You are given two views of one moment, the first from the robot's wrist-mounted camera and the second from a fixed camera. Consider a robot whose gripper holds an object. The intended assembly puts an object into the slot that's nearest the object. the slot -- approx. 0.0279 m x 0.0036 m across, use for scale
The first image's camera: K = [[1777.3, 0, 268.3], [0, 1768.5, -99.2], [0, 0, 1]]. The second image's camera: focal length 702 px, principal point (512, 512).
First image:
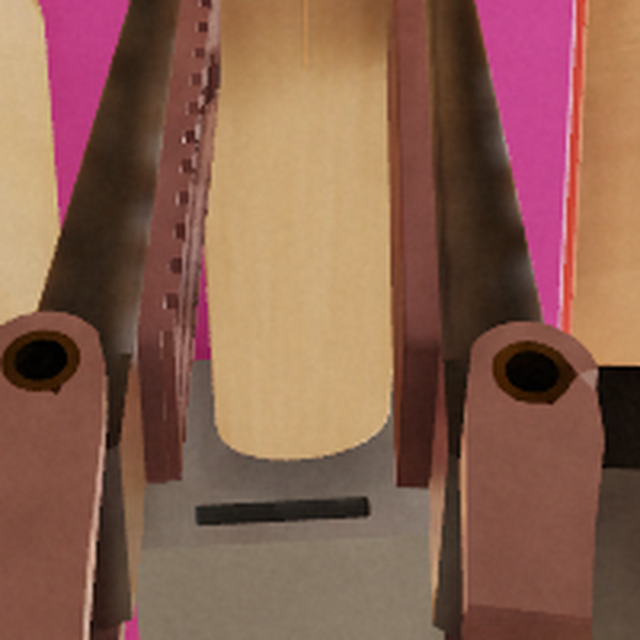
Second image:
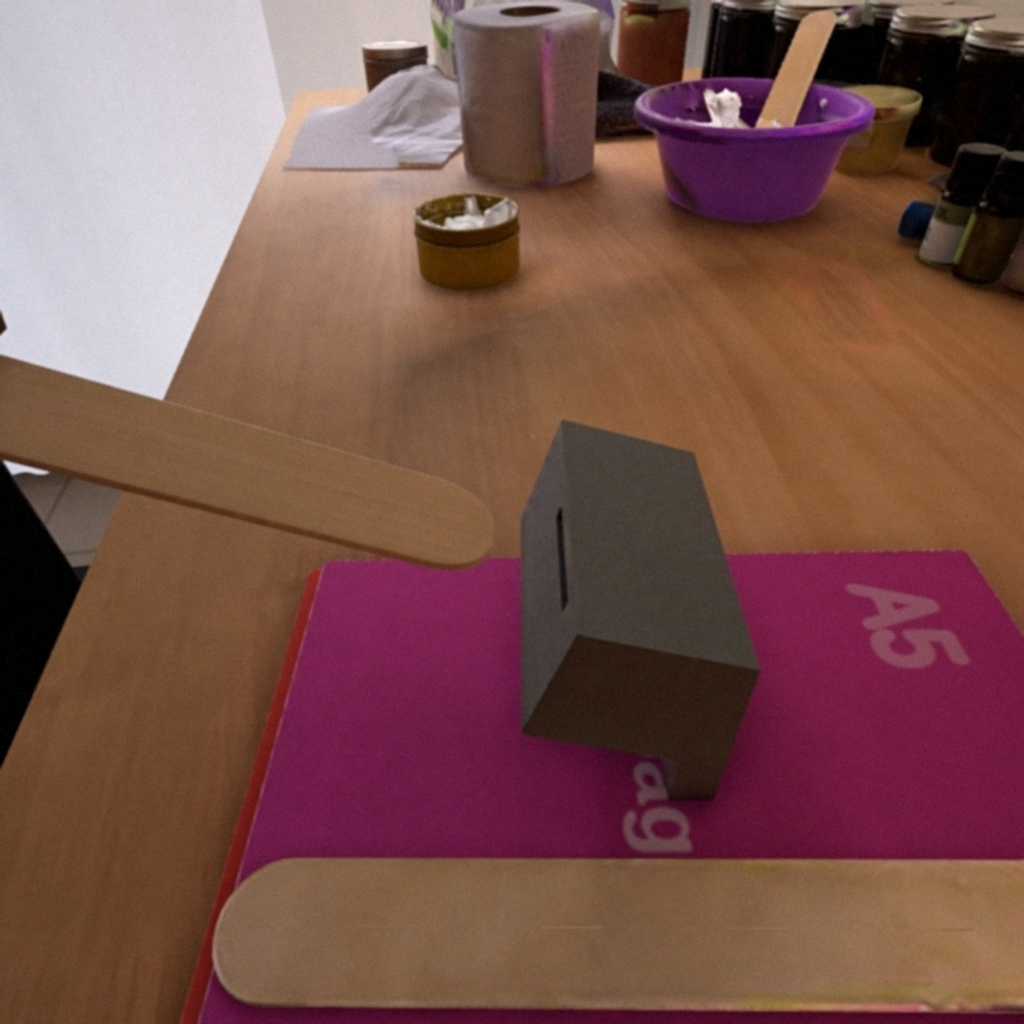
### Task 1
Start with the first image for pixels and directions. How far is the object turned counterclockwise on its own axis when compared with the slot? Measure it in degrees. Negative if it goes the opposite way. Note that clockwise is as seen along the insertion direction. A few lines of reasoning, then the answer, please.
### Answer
Across its leading end, its midline runs from (262, 458) to (341, 451)
Matched to the slot, that would run from (262, 456) to (341, 452)
So it's rolled about 2° counterclockwise
=> +2
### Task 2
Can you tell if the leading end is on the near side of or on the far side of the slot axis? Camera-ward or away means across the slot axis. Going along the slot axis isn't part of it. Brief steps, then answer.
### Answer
The first image: leading end at (301, 454), slot at (282, 511)
The second image: leading end at (494, 536), slot at (561, 556)
Let g be the gap along the axis, d the offset away from the first image's camera, and s the offset to the right in the first image
s ≈ 3.0 mm
In the first image it looks 8.3 mm out along the axis: 0.49 g + 0.87 d - 0.01 s = 8.3
In the second image it looks 14.3 mm out along the axis: 0.96 g + 0.2 d + 0.18 s = 14.3
Solving: g = 14.0 mm, d = 1.7 mm
=> far side
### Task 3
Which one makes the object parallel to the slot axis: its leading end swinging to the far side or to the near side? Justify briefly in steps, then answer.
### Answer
Leading end at (301, 454)
50 mm back along its center line: (305, 281)
If it were straight, that would be at (304, 257)
The difference has a component of 23.4 px to the near side
At about 6.06 px/mm, that's 23.4 / 6.06 = 3.9 mm
Its rear end leans asin(3.9 / 50) = 4° that way, so its leading end points to the far side
=> near side
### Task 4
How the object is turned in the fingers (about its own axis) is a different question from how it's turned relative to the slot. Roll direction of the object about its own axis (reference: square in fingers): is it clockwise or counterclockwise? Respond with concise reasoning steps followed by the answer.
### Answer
Across its leading end, its midline runs from (262, 458) to (341, 451)
Square in the fingers, that would run from (262, 453) to (341, 456)
So it's rolled about 8° counterclockwise
=> counterclockwise
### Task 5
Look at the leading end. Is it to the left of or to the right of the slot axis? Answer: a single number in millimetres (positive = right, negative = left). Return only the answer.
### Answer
+3.0
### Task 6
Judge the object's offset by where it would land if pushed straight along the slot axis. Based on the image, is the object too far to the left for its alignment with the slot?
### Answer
No
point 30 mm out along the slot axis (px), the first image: (282, 407)
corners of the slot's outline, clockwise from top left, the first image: (194, 505), (369, 496), (371, 517), (195, 526)
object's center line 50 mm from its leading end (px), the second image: (247, 468)
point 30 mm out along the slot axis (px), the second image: (418, 525)
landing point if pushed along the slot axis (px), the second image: (558, 550)
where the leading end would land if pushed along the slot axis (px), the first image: (301, 501)
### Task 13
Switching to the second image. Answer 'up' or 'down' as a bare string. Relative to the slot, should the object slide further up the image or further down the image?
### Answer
down
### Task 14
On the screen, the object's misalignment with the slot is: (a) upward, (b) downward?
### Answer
(a) upward
